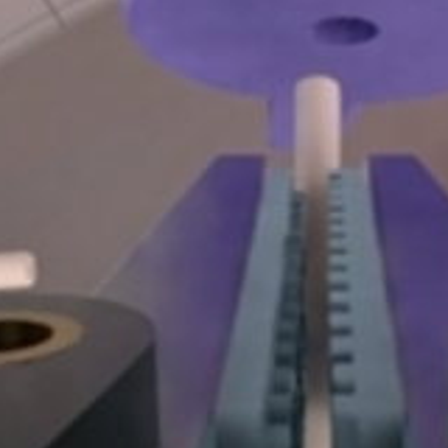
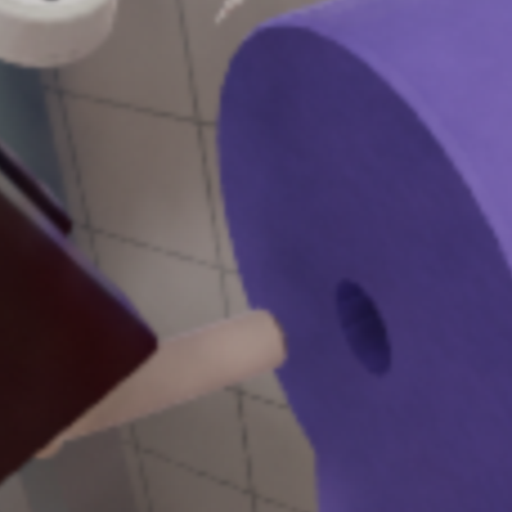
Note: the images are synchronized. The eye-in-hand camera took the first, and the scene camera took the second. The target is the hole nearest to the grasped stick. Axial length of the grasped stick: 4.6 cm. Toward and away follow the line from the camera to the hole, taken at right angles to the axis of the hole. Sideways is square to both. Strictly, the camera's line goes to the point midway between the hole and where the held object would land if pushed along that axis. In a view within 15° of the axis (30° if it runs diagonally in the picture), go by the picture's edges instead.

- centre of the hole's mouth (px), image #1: (344, 31)
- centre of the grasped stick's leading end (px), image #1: (317, 82)
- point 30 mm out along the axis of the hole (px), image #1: (346, 335)
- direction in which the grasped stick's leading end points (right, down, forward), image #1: [-0.01, -0.98, 0.22]
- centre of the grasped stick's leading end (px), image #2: (275, 335)
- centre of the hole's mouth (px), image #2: (362, 327)
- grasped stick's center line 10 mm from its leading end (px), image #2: (136, 383)
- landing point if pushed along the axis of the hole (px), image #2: (341, 306)
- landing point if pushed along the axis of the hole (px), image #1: (317, 31)
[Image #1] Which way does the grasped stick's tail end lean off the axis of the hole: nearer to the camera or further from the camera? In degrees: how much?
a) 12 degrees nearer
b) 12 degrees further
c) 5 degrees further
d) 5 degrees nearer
d
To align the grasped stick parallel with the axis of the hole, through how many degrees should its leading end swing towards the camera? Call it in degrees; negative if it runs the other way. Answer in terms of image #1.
5
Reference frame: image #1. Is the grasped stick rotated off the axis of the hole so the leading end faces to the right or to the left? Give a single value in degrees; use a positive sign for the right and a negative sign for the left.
0
